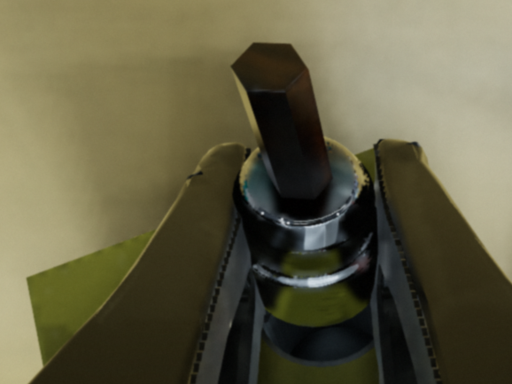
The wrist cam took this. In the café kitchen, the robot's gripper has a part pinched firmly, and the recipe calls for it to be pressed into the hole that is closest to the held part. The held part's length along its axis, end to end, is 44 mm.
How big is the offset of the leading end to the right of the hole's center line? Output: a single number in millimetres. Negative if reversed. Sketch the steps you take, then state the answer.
Leading end at (313, 271), hole at (321, 303)
Gap along the axis ≈ 10.0 mm
Pushed straight in, it lands at (323, 303)
Its miss has a component of 1.7 px right
Scale that way ≈ 7.74 px/mm
Offset = 1.7 / 7.74 = 0.2 mm
So: 0.2
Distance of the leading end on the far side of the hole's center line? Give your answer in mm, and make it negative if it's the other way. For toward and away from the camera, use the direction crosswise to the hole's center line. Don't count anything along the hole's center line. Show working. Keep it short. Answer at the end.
Leading end at (313, 271), hole at (321, 303)
Gap along the axis ≈ 10.0 mm
Pushed straight in, it lands at (323, 303)
Its miss has a component of 0.8 px to the near side
Scale that way ≈ 7.14 px/mm
Offset = 0.8 / 7.14 = 0.1 mm
So: -0.1
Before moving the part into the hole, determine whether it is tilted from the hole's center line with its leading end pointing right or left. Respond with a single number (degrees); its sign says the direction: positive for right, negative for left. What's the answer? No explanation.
-2
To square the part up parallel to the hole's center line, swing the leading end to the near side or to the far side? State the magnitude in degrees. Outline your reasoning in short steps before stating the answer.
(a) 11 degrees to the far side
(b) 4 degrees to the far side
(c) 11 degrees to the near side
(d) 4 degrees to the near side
Leading end at (313, 271)
30 mm back along its center line: (290, 149)
If it were straight, that would be at (273, 132)
The difference has a component of 20.3 px to the near side
At about 8.94 px/mm, that's 20.3 / 8.94 = 2.3 mm
Its tail end leans asin(2.3 / 30) = 4° that way, so its leading end points to the far side
So: d
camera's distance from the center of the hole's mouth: 11.9 cm
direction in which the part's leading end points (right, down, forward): [0.03, 0.49, 0.87]
